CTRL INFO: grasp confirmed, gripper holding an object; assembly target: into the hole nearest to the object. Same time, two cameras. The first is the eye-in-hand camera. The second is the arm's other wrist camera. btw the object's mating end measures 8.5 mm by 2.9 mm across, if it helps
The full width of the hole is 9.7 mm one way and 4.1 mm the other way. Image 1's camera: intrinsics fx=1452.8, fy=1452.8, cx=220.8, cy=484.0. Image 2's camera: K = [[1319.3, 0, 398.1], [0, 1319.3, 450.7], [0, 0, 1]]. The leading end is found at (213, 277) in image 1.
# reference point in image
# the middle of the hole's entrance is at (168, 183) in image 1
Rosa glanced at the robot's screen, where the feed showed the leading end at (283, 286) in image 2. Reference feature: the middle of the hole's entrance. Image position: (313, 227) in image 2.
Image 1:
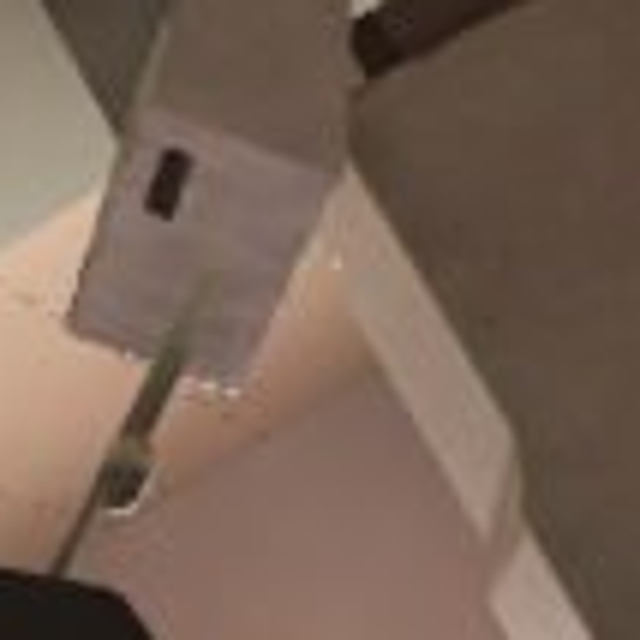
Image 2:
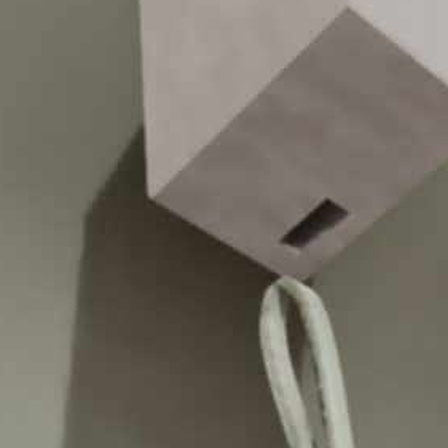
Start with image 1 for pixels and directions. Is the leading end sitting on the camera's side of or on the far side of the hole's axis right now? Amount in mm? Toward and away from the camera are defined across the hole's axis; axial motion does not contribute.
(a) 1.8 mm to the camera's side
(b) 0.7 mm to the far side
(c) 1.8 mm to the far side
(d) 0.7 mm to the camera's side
c
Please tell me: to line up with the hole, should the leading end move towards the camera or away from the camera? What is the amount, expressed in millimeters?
towards, 1.8 mm
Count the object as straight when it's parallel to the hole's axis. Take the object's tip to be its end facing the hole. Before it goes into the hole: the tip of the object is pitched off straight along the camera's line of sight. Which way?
Away from the lens
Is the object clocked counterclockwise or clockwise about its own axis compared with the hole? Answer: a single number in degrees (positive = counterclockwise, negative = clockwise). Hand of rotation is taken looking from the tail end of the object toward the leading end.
-1
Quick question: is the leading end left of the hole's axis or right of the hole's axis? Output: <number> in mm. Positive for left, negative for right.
-7.4
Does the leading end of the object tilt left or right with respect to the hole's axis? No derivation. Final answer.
right
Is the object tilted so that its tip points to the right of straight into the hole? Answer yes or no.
yes
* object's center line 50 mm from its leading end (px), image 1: (88, 529)
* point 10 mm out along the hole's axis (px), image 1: (159, 224)
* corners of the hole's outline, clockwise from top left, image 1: (165, 145), (197, 157), (170, 221), (140, 209)
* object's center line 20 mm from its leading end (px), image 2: (317, 424)
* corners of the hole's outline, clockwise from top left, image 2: (277, 242), (327, 198), (349, 212), (300, 256)
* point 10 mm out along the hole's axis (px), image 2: (321, 280)
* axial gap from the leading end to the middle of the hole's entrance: 16.1 mm
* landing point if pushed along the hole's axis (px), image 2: (272, 197)
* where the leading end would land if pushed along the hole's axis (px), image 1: (224, 208)
